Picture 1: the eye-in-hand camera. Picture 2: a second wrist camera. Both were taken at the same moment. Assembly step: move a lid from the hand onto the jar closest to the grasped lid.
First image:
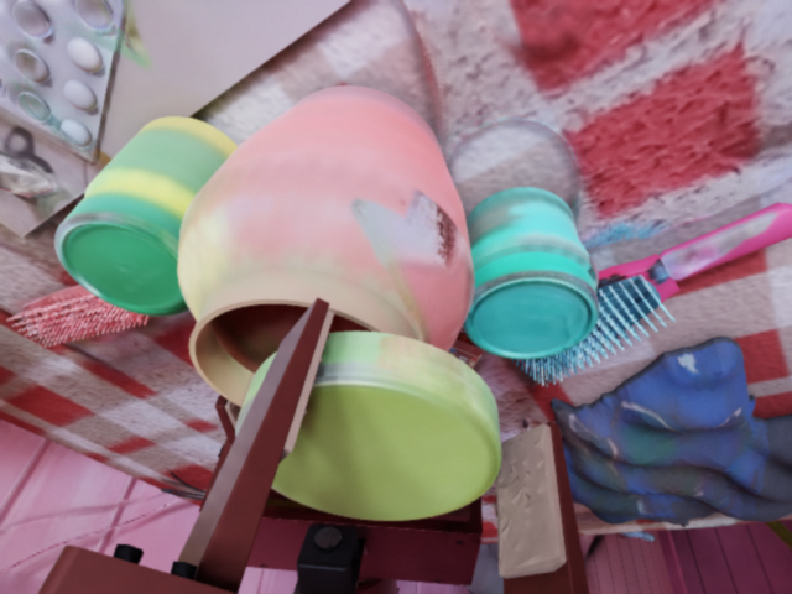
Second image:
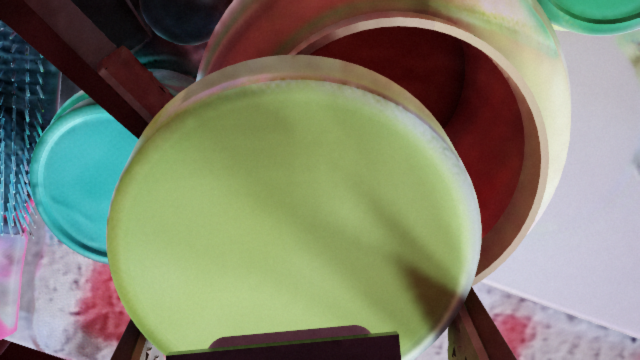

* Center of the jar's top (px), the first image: [303, 375]
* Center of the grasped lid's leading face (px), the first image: [372, 419]
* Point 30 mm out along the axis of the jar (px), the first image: [281, 459]
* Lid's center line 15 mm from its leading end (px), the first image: [367, 459]
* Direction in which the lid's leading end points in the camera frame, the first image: [0.08, -0.65, 0.76]
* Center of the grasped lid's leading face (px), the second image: [295, 223]
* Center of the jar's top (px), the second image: [393, 174]
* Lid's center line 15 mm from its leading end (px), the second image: [296, 256]
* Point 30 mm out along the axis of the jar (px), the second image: [406, 223]
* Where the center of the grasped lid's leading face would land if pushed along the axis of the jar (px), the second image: [297, 207]
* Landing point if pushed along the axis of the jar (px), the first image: [376, 393]

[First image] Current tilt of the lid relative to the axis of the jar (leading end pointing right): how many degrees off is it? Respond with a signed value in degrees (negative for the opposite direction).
0.4

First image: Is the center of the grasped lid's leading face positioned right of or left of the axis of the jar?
Right

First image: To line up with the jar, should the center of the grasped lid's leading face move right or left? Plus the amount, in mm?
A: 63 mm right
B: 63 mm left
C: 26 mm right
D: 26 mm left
D

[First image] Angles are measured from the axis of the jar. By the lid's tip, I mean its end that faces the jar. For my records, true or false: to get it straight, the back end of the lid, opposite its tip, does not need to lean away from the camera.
False

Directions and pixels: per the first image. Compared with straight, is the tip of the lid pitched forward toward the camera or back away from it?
The tip is pitched back away from the camera.

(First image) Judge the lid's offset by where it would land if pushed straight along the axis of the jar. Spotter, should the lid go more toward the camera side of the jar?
Yes

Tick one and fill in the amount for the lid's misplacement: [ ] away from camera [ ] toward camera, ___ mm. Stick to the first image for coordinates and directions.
Away from camera, 3 mm
